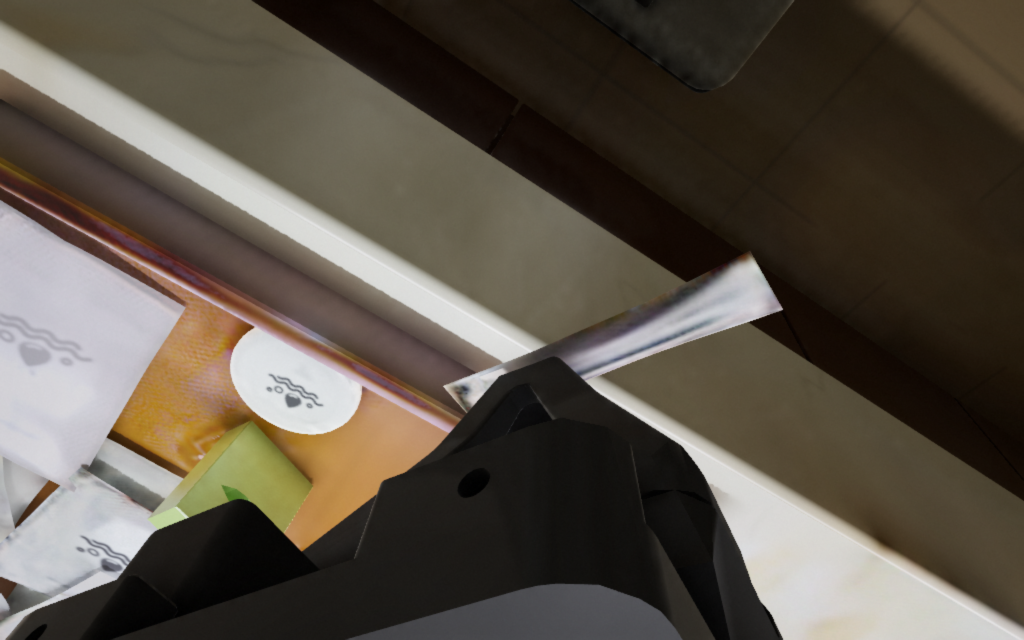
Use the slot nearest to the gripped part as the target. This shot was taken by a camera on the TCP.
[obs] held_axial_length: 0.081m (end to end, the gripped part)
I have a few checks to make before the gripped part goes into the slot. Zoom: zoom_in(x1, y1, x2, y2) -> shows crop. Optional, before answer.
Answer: zoom_in(0, 30, 610, 640)
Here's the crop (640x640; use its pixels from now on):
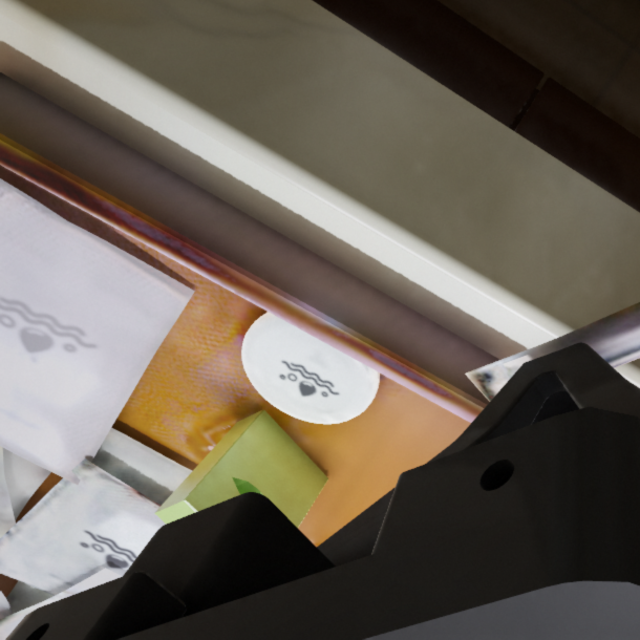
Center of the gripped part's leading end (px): (483, 397)
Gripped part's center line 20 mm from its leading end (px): (551, 368)
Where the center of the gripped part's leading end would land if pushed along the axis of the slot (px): (237, 498)
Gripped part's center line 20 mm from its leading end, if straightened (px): (550, 369)
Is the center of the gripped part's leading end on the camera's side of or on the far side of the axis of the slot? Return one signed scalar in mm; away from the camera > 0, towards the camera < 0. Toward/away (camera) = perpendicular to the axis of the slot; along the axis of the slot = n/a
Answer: -5.4
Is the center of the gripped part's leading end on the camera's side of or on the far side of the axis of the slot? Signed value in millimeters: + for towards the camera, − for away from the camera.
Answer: 5.4
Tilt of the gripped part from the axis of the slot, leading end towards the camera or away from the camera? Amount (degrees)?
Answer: 2 deg towards
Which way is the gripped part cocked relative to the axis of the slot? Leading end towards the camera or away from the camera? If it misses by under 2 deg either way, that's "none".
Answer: none
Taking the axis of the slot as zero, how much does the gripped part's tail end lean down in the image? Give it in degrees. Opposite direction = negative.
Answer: 0
